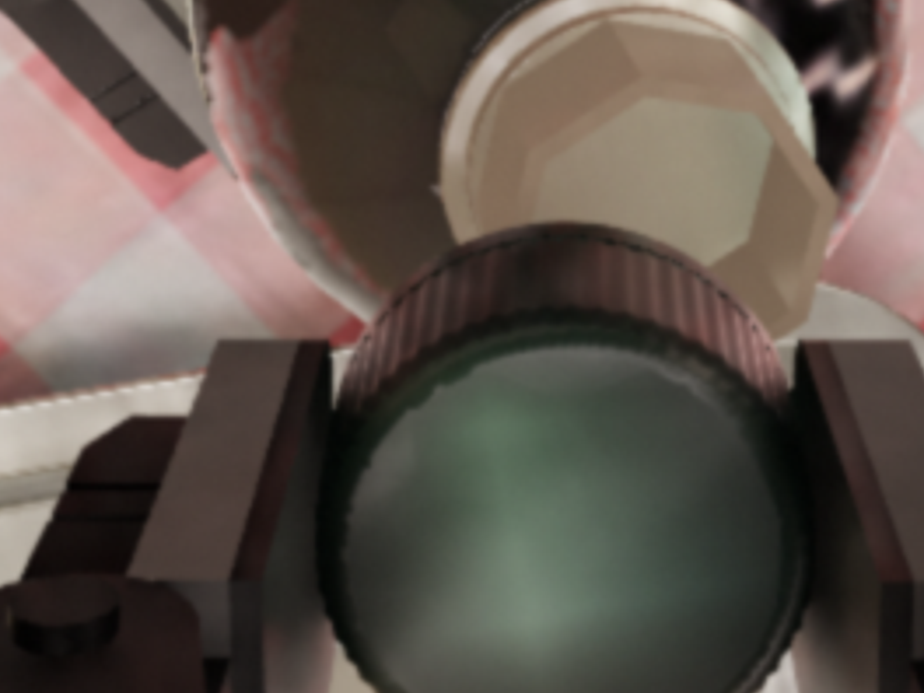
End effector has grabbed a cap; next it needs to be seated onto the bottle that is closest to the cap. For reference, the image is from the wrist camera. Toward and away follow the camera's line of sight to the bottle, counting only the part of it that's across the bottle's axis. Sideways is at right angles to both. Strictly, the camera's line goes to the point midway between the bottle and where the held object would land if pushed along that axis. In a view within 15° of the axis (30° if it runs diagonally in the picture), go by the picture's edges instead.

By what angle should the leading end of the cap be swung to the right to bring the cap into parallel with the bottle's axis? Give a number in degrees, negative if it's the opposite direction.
-7
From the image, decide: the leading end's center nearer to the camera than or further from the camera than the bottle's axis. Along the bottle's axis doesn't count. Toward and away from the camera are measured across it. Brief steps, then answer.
Leading end at (563, 440), bottle at (671, 239)
Gap along the axis ≈ 16.6 mm
Pushed straight on, it lands at (525, 332)
Its miss has a component of 25.9 px further from the camera
Scale that way ≈ 12.88 px/mm
Offset = 25.9 / 12.88 = 2.0 mm
So: Further
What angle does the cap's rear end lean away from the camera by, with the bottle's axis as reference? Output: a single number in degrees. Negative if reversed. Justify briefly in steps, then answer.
Leading end at (563, 440)
10 mm back along its center line: (565, 505)
If it were straight, that would be at (591, 516)
The difference has a component of 19.2 px nearer to the camera
At about 14.57 px/mm, that's 19.2 / 14.57 = 1.3 mm
Its rear end leans asin(1.3 / 10) = 7° that way, so its leading end points further from the camera
So: -7
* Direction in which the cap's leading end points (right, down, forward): [0.01, -0.22, 0.98]
